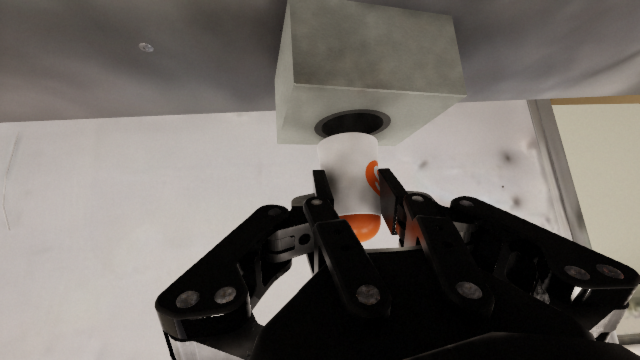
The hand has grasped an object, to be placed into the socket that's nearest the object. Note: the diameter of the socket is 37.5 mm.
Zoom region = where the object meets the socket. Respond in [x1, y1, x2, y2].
[250, 80, 440, 270]
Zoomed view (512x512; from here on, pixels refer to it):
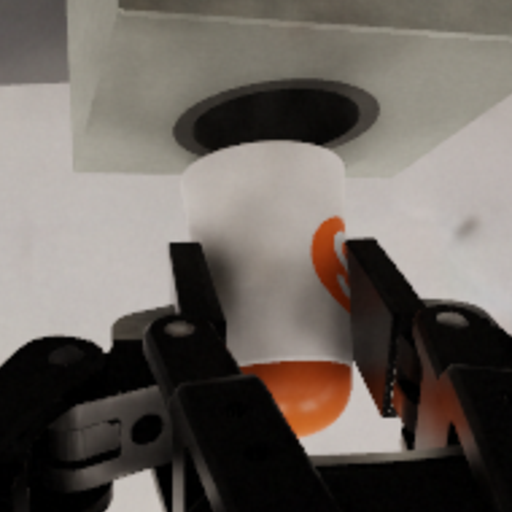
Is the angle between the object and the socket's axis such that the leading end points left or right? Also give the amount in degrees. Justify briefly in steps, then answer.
Leading end at (261, 178)
50 mm back along its center line: (281, 402)
If it were straight, that would be at (282, 404)
The difference has a component of 0.5 px left
At about 4.85 px/mm, that's 0.5 / 4.85 = 0.1 mm
Its back end leans asin(0.1 / 50) = 0° that way
Answer: 0 degrees
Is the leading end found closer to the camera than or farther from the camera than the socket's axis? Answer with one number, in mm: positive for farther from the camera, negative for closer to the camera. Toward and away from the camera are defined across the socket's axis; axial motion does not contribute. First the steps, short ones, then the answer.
Leading end at (261, 178), socket at (275, 125)
Gap along the axis ≈ 11.4 mm
Pushed straight in, it lands at (257, 130)
Its miss has a component of 2.7 px farther from the camera
Scale that way ≈ 1.71 px/mm
Offset = 2.7 / 1.71 = 1.6 mm
Answer: 1.6
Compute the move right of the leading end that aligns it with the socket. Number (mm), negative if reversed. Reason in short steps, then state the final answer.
Leading end at (261, 178), socket at (275, 125)
Gap along the axis ≈ 11.4 mm
Pushed straight in, it lands at (257, 130)
Its miss has a component of 18.4 px left
Scale that way ≈ 4.46 px/mm
Offset = 18.4 / 4.46 = 4.1 mm
Answer: 4.1
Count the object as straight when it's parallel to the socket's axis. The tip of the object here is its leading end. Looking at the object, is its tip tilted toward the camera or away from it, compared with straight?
away
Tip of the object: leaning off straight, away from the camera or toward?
Away
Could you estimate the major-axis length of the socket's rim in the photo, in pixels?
169 px
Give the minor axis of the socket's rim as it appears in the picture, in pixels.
65 px
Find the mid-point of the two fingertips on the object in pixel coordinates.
(268, 281)
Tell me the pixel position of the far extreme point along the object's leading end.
(265, 208)
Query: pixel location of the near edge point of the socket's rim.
(272, 89)
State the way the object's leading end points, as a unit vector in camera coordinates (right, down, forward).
[-0.05, -0.95, 0.31]
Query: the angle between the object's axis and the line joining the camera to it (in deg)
66 degrees
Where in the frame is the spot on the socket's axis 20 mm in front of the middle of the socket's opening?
(283, 211)
